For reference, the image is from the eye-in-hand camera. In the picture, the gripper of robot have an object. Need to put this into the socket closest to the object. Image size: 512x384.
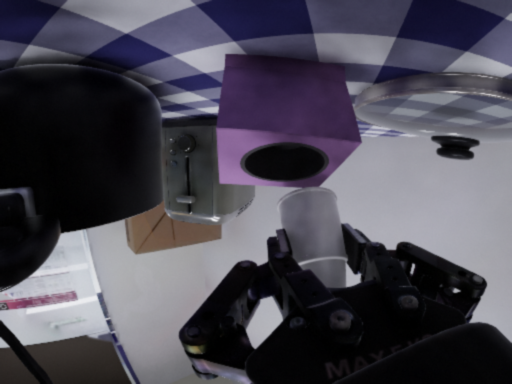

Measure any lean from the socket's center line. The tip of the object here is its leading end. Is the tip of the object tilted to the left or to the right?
The tip is tilted to the left.
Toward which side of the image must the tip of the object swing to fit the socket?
Right
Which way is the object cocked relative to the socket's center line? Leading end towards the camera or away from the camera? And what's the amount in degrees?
12 degrees away
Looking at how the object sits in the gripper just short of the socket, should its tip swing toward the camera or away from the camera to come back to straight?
Its tip should swing 12° toward the camera.
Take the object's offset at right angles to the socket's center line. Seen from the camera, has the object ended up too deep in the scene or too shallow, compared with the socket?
Too deep
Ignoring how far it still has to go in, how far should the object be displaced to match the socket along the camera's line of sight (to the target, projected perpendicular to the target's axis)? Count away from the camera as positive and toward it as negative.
-33.5 mm
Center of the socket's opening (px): [284, 165]
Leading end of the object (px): [307, 203]
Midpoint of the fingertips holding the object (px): [311, 236]
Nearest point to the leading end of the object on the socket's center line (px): [285, 188]
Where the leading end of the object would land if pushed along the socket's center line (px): [305, 183]
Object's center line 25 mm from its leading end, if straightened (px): [308, 235]
